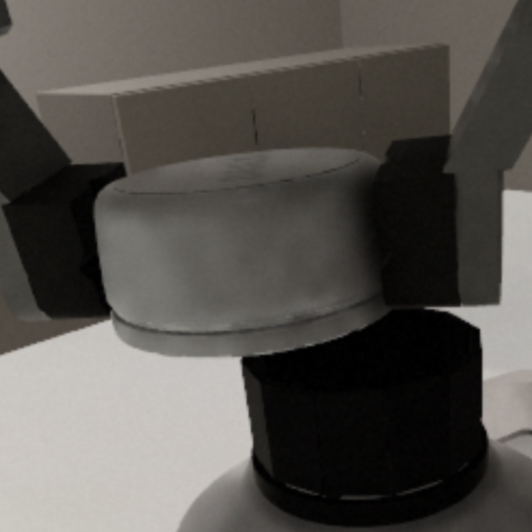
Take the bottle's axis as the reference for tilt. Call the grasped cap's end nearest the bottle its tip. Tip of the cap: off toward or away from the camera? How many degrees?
Toward, 2°

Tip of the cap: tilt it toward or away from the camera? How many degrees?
Away, 2°

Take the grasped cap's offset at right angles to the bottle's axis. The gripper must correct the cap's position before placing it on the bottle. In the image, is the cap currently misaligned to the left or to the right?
To the left

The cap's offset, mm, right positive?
-14 mm

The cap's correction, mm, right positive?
14 mm

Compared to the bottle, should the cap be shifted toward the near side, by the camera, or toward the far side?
Toward the near side, 3 mm.

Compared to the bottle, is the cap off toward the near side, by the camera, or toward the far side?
Toward the far side, 3 mm.

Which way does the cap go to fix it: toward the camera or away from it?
Toward the camera, 3 mm.
